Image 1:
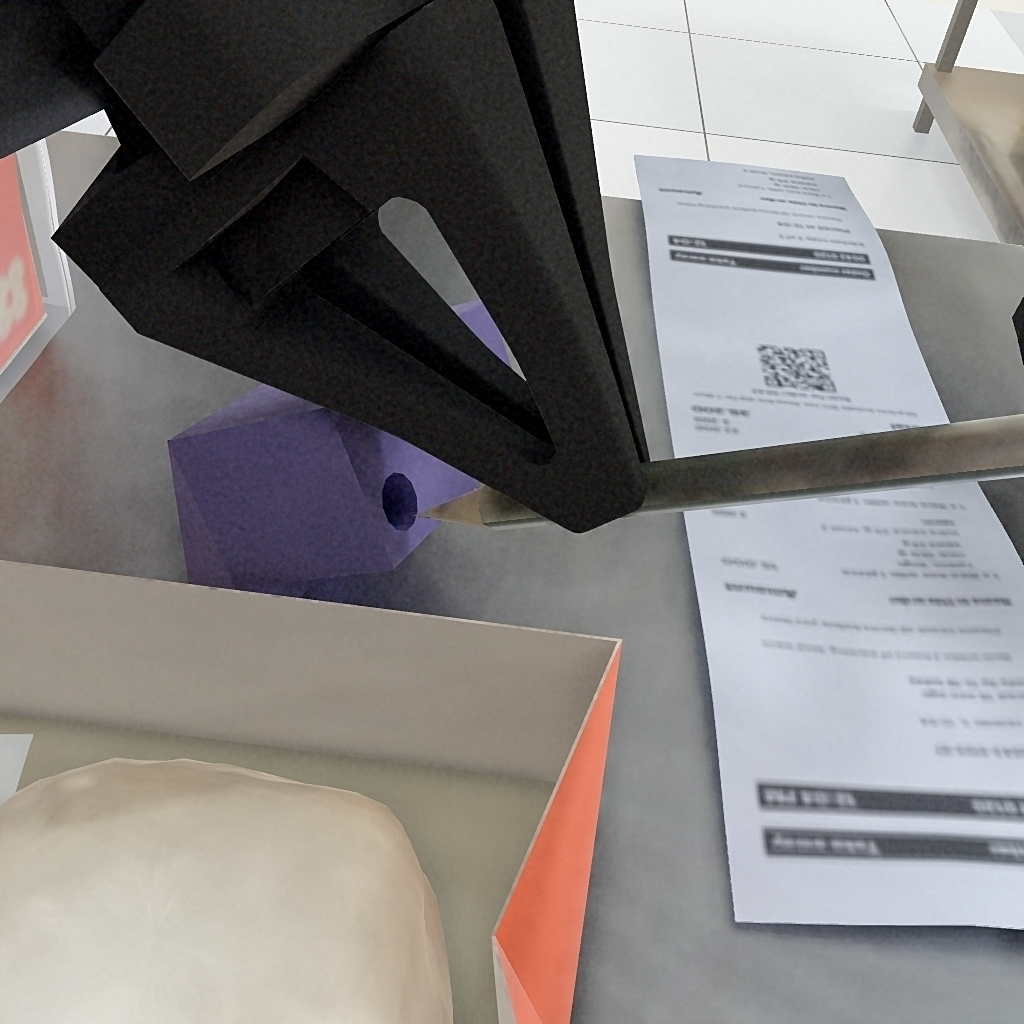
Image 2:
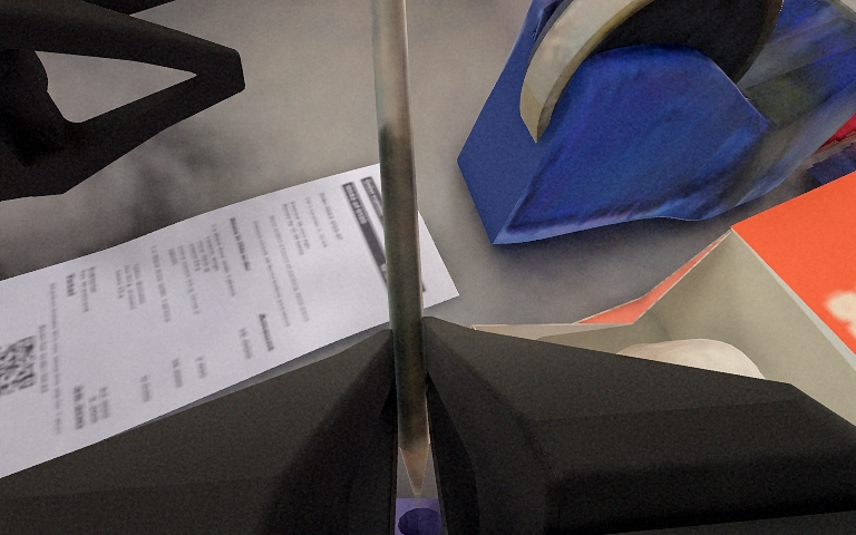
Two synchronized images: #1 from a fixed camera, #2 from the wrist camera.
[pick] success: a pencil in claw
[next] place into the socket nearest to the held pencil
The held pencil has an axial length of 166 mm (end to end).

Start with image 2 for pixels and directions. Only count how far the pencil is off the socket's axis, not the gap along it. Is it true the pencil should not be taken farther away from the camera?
Yes
